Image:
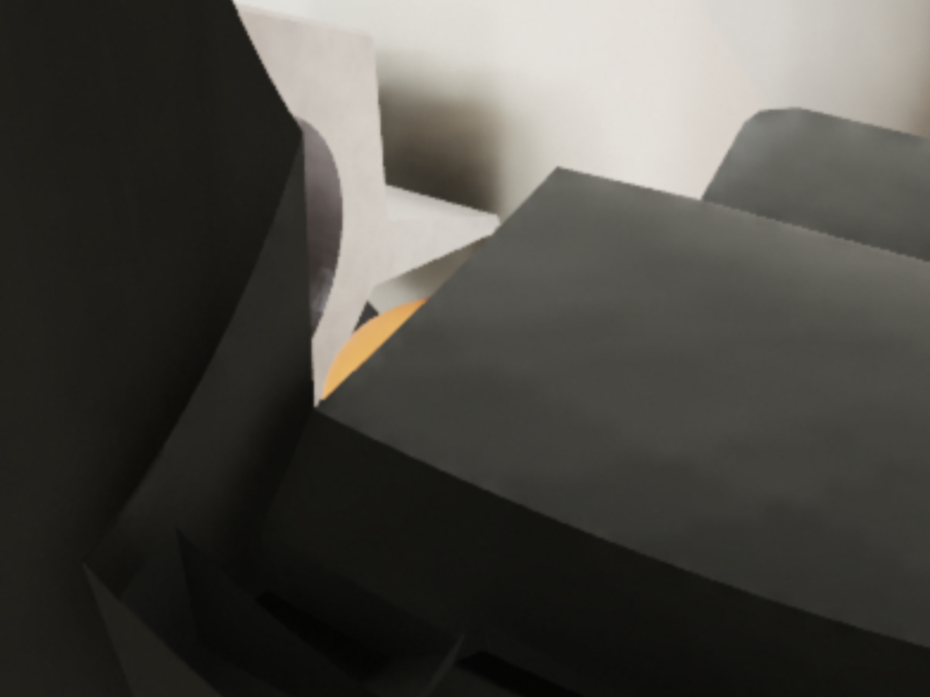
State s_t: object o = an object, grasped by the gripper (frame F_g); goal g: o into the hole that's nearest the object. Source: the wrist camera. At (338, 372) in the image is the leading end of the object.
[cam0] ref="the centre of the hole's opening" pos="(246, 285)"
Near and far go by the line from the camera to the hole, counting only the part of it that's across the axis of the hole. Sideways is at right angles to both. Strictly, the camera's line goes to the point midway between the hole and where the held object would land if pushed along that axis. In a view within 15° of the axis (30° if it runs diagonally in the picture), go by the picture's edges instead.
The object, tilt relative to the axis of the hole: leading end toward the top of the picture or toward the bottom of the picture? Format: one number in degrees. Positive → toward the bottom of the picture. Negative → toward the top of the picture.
0

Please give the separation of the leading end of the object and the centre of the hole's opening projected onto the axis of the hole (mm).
4.7 mm

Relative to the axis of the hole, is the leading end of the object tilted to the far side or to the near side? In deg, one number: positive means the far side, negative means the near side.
-1

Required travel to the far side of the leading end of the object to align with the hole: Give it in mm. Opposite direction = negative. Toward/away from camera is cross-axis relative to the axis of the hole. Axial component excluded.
-12.6

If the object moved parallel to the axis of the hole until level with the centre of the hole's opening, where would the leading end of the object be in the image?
(296, 355)

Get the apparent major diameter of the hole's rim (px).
349 px

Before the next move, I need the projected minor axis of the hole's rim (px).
194 px

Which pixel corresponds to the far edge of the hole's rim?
(320, 319)
